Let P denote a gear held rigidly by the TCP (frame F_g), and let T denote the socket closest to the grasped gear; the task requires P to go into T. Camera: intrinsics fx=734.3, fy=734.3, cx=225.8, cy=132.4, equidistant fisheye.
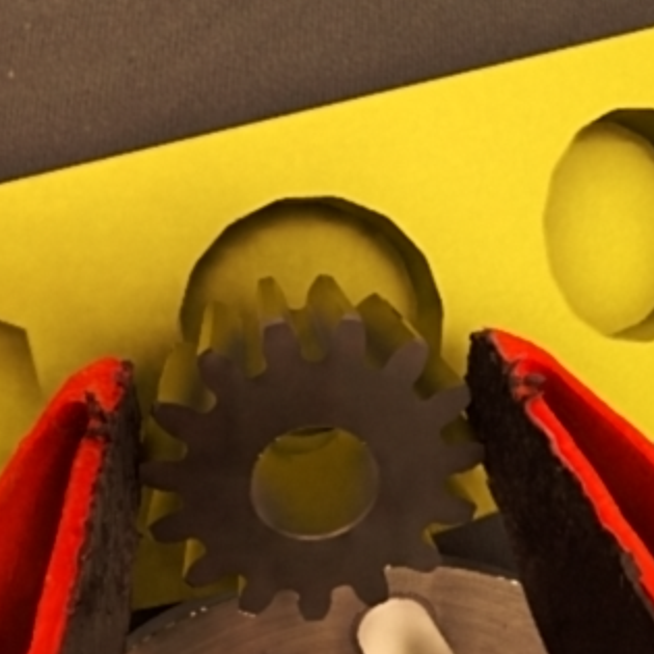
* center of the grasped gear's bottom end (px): (298, 409)
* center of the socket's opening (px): (314, 330)
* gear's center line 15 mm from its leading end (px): (307, 449)
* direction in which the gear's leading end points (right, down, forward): [0.01, 0.01, 1.00]
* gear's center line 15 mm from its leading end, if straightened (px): (312, 433)
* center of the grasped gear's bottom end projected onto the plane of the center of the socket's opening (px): (293, 401)
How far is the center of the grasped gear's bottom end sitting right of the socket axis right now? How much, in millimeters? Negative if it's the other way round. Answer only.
-3.3
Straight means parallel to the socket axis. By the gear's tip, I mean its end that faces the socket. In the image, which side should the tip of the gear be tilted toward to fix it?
Left
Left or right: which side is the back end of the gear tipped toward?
Left
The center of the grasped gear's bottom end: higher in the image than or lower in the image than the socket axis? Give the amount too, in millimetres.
11.4 mm lower
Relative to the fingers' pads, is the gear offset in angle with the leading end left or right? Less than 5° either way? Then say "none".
none
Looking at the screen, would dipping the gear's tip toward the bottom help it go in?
Yes
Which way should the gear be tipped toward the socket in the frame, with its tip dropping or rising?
dropping
